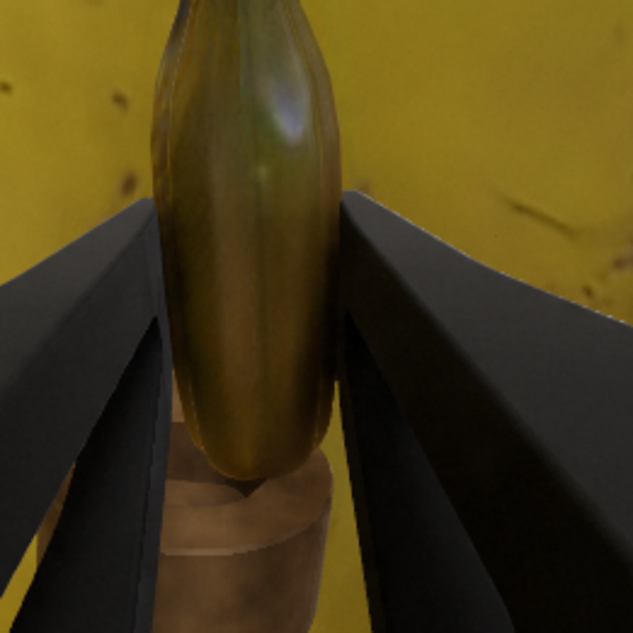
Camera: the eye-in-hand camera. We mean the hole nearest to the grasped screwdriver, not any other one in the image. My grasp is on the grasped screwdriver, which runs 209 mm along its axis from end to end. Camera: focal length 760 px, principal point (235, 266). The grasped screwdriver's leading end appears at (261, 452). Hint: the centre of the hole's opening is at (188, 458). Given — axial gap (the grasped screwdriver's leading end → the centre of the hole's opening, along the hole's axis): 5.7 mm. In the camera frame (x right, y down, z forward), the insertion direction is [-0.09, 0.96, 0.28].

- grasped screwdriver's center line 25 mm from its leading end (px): (249, 279)
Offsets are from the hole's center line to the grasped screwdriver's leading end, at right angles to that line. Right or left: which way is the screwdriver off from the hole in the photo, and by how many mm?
Right, 10 mm
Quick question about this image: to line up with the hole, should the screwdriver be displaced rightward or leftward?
It should be displaced leftward.
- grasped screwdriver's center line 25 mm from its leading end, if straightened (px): (281, 266)
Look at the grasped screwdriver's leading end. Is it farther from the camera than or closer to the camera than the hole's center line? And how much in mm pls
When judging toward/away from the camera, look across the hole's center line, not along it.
7 mm closer
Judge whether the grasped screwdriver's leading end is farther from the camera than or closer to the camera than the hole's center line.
closer
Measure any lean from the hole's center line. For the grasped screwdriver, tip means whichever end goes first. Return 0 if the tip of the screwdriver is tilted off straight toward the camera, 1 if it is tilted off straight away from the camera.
1
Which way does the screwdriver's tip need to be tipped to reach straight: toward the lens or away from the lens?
Toward the lens, by 10°.
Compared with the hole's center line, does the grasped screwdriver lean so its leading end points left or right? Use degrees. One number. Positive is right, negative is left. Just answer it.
+9
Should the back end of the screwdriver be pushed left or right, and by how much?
Right, 9°
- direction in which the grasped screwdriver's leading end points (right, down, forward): [0.07, 0.90, 0.44]
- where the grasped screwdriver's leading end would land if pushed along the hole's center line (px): (256, 491)
